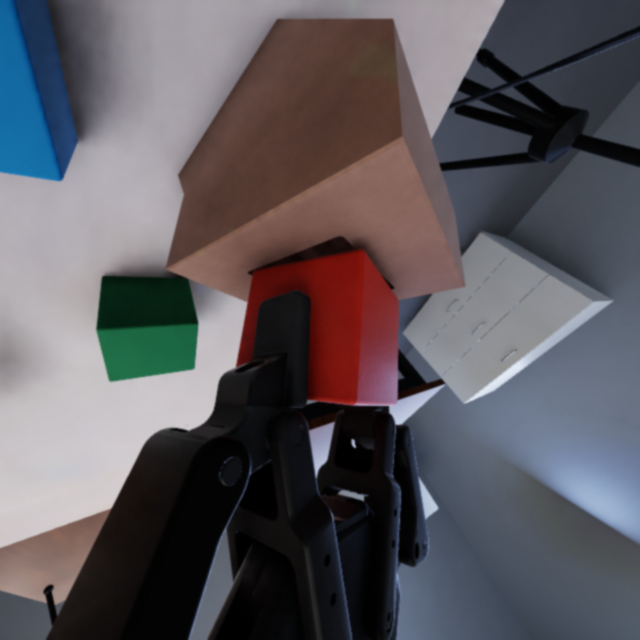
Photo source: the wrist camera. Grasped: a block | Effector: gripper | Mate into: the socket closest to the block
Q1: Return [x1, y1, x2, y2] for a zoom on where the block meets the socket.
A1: [180, 130, 460, 410]
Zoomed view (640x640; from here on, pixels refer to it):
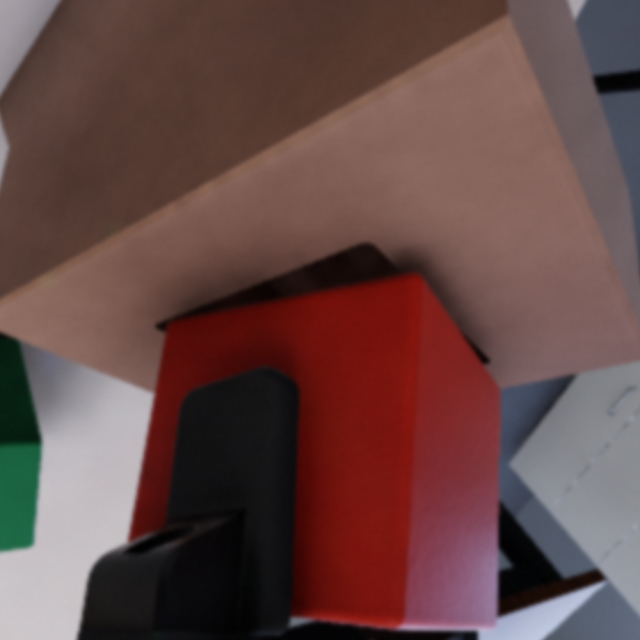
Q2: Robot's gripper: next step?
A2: Swing the block's tail end 3° right and 2° toward the camera, pivoting on its leading end. Turn it 7° counterclockwise, as seen from its tail end. Shift the block 3.4 mm left and 3.7 mm away from the camera. Then push it straight in.
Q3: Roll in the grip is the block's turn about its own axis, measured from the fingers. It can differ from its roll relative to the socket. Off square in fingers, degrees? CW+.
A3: +8°
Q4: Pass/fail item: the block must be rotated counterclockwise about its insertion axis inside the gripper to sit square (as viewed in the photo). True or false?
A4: True
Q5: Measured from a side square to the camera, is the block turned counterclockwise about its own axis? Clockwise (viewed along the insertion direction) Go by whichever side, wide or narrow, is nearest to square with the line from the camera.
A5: yes
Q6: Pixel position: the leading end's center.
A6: [344, 354]
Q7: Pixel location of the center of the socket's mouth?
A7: [328, 345]
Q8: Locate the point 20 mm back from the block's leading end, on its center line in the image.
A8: [335, 452]
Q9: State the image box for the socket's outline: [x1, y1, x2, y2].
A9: [150, 239, 492, 404]
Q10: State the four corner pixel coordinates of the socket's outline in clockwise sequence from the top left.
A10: [150, 325], [369, 239], [492, 362], [305, 404]
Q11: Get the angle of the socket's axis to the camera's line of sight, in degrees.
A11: 64°
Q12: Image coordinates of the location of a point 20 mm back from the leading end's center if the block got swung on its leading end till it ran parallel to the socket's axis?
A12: [342, 451]
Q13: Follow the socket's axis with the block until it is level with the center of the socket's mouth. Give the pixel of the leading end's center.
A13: [345, 337]
